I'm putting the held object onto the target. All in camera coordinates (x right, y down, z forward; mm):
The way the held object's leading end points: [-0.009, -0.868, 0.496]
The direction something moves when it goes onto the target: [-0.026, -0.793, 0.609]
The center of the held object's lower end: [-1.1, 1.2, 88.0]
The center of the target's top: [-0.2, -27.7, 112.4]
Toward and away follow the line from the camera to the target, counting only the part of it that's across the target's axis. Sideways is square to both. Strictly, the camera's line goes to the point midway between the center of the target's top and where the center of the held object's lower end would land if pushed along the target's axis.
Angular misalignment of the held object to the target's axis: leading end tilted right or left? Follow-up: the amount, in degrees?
1° right

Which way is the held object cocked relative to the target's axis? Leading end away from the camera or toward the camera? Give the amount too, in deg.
8° toward

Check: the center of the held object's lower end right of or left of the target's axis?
left

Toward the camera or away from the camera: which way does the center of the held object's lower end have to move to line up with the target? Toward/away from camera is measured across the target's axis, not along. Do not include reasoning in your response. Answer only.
away
